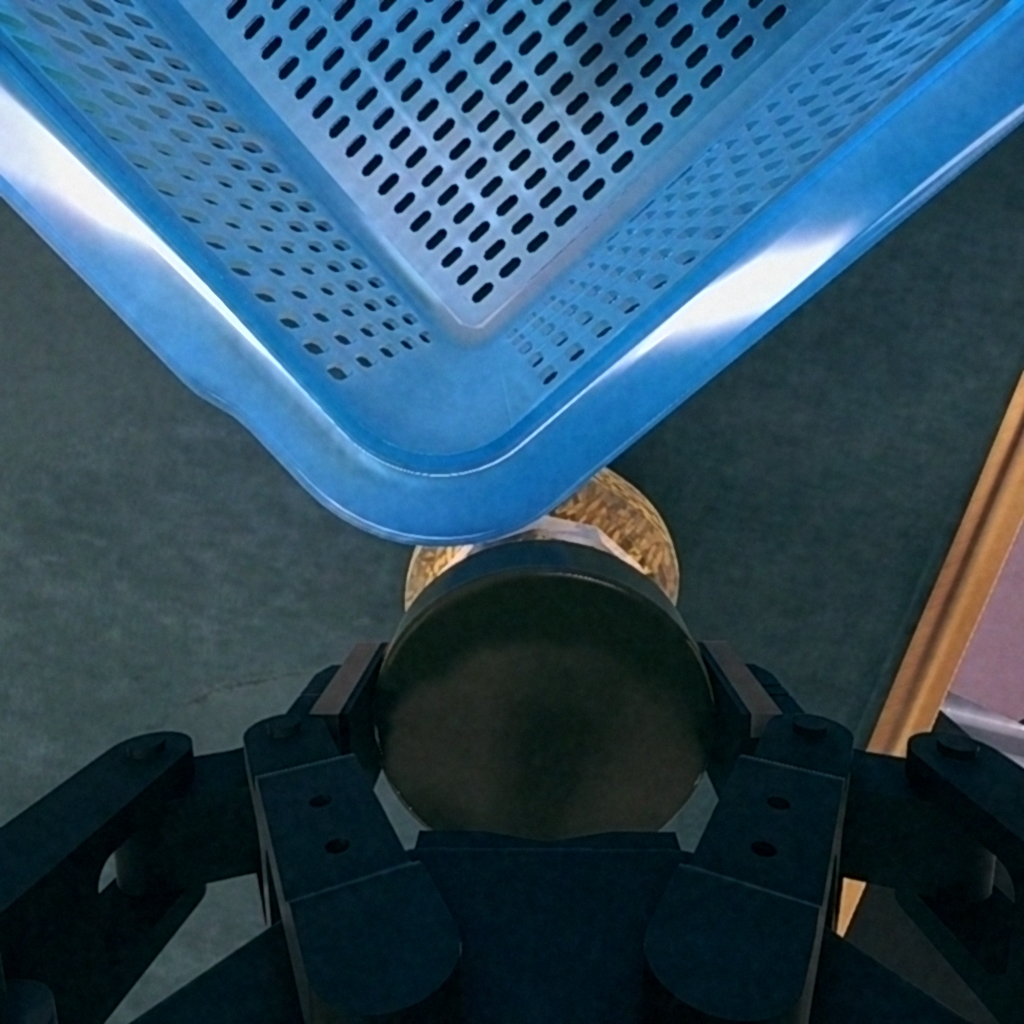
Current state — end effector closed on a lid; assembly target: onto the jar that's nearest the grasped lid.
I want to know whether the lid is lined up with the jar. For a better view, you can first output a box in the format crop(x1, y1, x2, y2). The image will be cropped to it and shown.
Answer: crop(300, 410, 740, 850)
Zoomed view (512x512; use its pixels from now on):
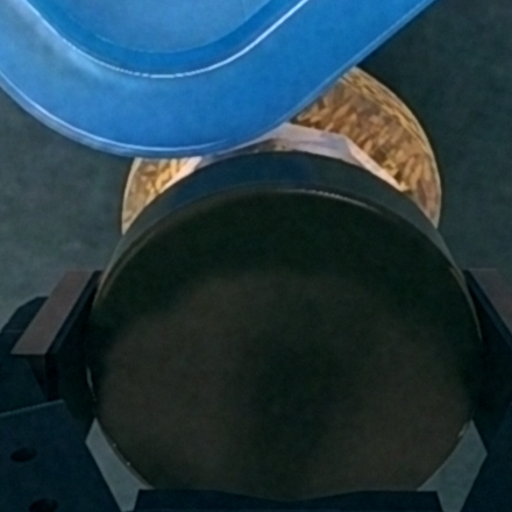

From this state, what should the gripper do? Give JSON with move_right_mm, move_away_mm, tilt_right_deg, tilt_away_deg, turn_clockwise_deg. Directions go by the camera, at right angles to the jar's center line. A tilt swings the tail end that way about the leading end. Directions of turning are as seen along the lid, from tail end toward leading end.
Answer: {"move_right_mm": 0.3, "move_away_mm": -0.4, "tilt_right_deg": 0, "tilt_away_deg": -3, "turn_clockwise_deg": 0}
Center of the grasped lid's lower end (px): (280,317)
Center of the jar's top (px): (281,278)
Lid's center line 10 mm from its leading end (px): (281,348)
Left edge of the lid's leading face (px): (103,320)
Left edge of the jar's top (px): (138,280)
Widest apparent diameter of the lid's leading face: 357 px
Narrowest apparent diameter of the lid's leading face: 318 px
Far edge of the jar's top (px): (284,407)
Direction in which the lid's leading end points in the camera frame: [0.03, -0.28, 0.96]
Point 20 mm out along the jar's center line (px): (282,326)

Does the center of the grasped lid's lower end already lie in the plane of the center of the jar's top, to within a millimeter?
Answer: No
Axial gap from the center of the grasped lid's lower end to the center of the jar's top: 16 mm
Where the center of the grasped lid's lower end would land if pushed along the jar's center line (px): (280,280)
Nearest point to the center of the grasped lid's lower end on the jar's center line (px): (282,315)
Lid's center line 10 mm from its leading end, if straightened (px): (281,345)
